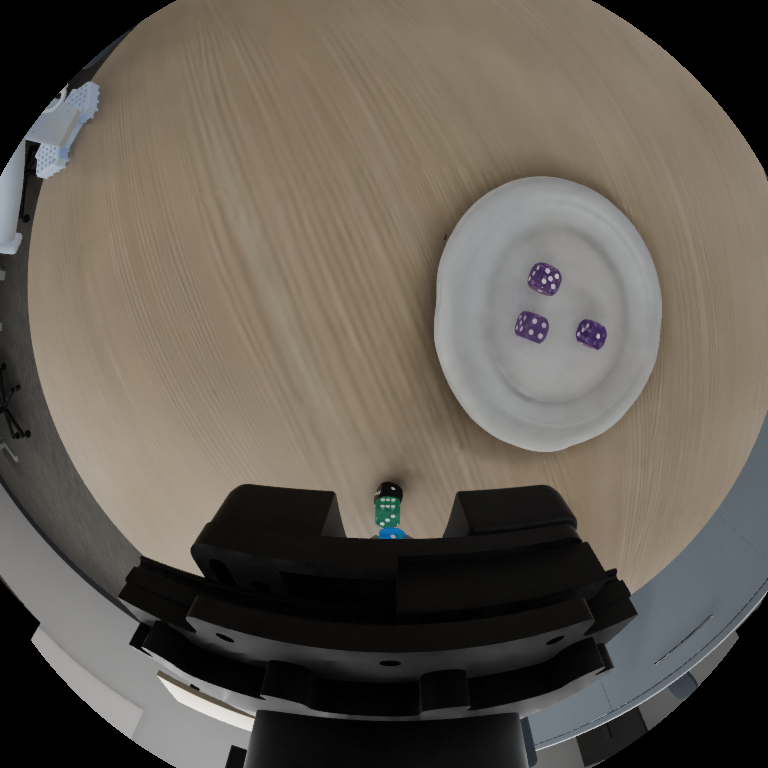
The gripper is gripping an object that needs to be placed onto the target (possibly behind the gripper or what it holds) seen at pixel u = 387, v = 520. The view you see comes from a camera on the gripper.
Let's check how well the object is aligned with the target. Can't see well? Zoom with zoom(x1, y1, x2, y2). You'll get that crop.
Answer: zoom(340, 480, 440, 580)
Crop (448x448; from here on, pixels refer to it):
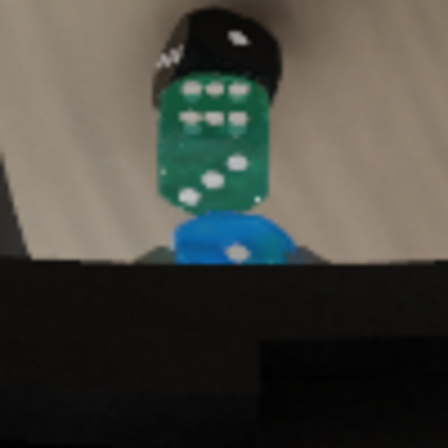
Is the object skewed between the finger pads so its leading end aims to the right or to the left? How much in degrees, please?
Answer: Can't tell exactly from this view: probably between 5° left and 38° right. I'd look again from closer, or from another side.
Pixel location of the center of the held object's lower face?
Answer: (227, 244)
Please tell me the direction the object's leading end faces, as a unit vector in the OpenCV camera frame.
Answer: [0.02, -0.37, 0.93]
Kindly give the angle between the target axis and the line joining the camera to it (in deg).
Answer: 42
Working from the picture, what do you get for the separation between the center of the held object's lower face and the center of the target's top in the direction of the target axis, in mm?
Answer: 9.1
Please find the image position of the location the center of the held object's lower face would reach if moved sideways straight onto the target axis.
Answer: (212, 229)
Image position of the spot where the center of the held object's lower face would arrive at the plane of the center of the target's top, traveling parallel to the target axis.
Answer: (228, 195)
